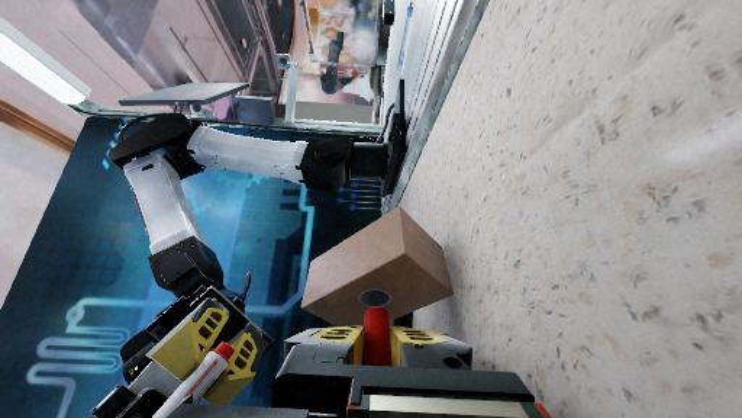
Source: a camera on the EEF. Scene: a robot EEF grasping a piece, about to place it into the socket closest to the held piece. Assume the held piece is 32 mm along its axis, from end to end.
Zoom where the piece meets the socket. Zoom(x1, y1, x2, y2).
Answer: zoom(320, 240, 470, 390)
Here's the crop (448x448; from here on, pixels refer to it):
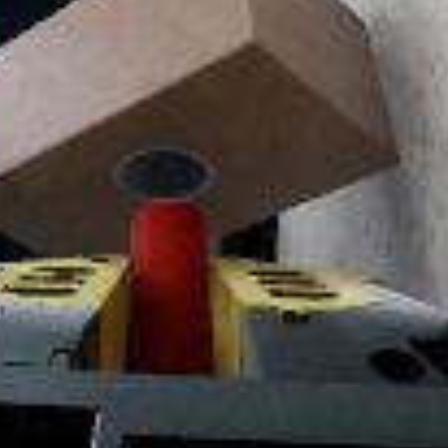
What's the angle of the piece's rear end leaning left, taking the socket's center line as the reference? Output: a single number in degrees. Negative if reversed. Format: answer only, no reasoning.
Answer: +1
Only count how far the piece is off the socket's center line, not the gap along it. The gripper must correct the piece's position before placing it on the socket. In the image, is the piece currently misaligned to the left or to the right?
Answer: To the right
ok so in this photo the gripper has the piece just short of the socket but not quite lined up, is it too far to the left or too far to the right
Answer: too far to the right
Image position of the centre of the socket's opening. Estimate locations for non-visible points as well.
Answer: (163, 175)
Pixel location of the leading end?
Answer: (171, 224)
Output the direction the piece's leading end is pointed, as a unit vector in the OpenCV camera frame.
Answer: [0.04, -0.57, 0.82]
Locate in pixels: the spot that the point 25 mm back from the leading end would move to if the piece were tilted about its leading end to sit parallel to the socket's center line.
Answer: (172, 354)
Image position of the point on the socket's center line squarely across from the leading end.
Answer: (163, 219)
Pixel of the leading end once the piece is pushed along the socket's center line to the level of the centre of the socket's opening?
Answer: (171, 179)
